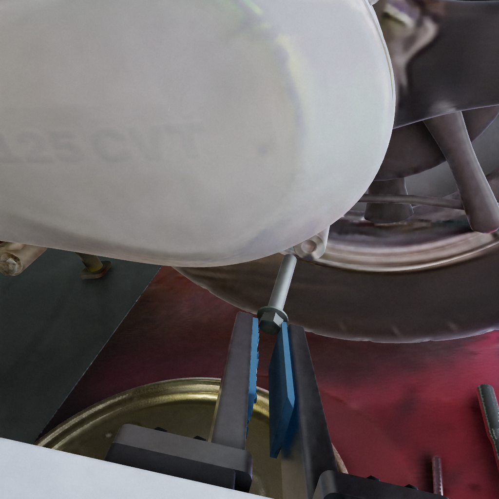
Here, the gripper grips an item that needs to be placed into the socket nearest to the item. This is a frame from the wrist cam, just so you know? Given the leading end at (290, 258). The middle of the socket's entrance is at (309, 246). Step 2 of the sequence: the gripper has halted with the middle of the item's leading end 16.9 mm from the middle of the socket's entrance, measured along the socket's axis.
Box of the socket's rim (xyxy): [302, 240, 316, 252]
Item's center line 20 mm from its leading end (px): (280, 290)
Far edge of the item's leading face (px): (289, 263)
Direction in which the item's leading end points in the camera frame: [0.26, -0.64, 0.72]
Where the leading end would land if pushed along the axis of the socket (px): (295, 239)

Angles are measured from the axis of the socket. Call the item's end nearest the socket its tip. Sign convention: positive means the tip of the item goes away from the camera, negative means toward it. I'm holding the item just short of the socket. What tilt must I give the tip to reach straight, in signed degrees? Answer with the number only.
11

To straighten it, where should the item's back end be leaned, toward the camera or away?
It should be leaned toward the camera.

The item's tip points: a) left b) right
b

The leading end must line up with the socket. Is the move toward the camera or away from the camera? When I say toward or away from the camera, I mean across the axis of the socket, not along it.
Away

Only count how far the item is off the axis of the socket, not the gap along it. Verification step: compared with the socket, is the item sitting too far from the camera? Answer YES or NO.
NO

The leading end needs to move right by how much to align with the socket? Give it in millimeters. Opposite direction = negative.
7.1

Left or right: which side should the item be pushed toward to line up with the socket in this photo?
right
